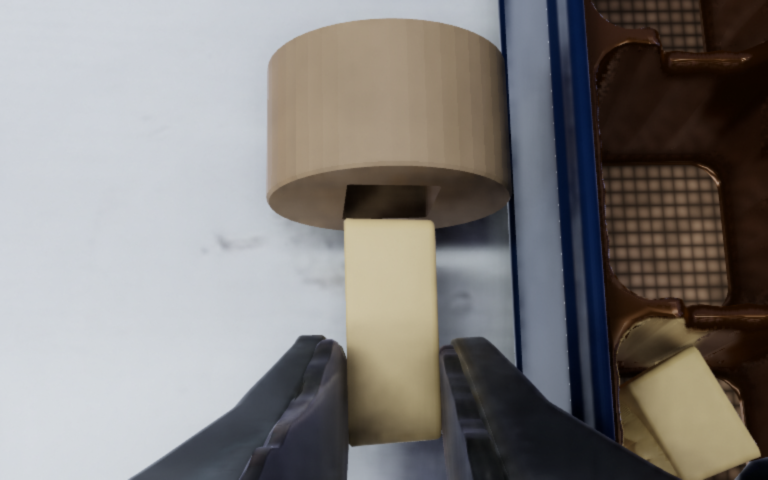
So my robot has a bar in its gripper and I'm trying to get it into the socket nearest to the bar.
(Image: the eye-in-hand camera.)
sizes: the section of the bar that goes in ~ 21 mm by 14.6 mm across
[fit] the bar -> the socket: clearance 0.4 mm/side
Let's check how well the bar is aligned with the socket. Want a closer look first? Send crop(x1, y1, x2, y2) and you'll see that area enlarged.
crop(190, 60, 610, 480)
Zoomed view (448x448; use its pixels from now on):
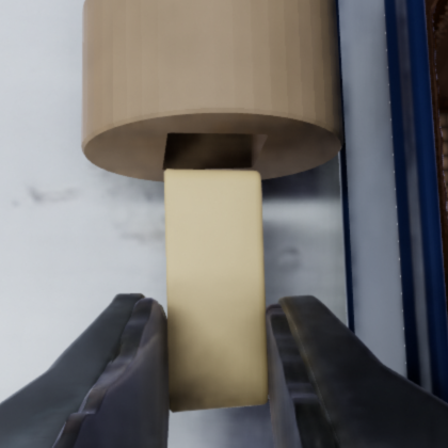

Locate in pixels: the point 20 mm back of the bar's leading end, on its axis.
(216, 302)

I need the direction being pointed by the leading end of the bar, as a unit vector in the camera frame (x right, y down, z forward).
[-0.03, -0.99, 0.11]

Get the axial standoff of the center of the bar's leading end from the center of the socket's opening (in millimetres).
4

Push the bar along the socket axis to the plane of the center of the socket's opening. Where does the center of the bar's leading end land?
(211, 149)

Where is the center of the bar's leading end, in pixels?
(211, 174)

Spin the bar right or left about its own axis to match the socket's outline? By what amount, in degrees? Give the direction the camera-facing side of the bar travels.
4.5 degrees right

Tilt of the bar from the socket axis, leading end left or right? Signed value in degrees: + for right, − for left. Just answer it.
-0.7

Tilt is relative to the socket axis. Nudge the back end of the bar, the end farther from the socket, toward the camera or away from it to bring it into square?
Toward the camera

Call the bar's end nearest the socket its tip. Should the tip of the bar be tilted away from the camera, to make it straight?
Yes

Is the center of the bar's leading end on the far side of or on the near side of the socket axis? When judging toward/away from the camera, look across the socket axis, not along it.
Near side

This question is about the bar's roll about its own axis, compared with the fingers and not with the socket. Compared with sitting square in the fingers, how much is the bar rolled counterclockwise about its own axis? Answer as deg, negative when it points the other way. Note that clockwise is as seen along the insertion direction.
-1.7

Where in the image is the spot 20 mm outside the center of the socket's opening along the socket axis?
(215, 275)

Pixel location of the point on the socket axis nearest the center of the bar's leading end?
(213, 178)

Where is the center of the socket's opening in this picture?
(212, 152)
